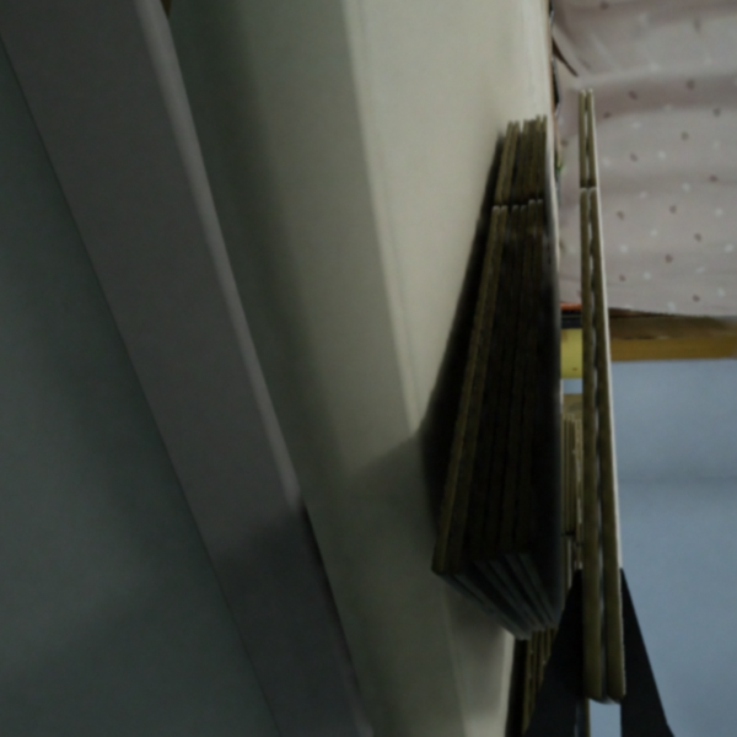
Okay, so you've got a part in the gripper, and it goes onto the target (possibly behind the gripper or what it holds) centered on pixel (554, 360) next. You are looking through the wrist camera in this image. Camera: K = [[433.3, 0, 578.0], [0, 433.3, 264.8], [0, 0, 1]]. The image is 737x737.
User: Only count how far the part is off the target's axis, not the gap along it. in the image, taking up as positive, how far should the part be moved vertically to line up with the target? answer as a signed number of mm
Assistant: +8.3 mm
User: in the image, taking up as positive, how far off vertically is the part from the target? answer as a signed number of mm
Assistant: -8.3 mm
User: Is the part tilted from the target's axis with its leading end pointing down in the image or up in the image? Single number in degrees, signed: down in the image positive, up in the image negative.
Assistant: 1
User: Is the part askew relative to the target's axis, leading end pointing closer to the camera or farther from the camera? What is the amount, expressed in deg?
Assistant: farther, 5 degrees
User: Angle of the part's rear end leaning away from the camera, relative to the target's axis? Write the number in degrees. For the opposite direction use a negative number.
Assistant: -5
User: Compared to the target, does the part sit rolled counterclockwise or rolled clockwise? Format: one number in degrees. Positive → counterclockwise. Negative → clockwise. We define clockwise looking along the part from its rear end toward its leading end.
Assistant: 0
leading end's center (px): x=595, y=376
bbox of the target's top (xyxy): [530, 113, 561, 628]
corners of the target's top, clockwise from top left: x=549, y=113, x=561, y=309, x=561, y=628, x=530, y=555
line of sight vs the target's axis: 87 degrees
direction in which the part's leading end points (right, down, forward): [-1.00, 0.06, 0.06]
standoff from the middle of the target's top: 20.3 mm
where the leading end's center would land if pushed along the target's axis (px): x=551, y=377
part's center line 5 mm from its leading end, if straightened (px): x=606, y=376
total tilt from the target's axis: 5 degrees
